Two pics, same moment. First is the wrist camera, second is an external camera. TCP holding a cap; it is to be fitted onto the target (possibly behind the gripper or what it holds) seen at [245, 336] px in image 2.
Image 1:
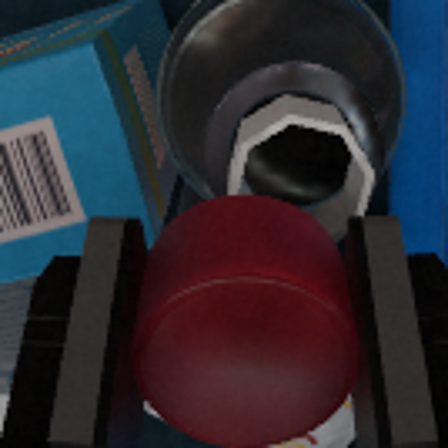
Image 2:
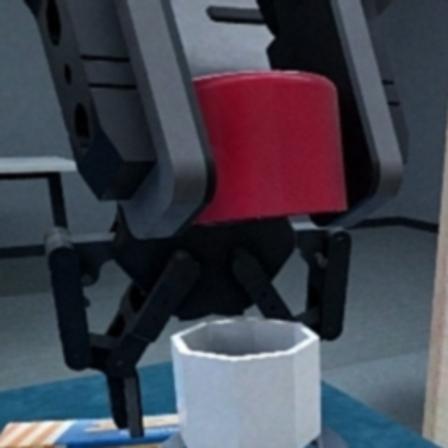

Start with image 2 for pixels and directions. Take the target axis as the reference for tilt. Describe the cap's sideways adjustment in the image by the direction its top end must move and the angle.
Right, 4°
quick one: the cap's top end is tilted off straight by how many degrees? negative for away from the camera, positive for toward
-8°
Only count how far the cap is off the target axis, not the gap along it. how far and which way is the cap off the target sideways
3.8 mm right
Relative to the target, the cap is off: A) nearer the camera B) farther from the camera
B
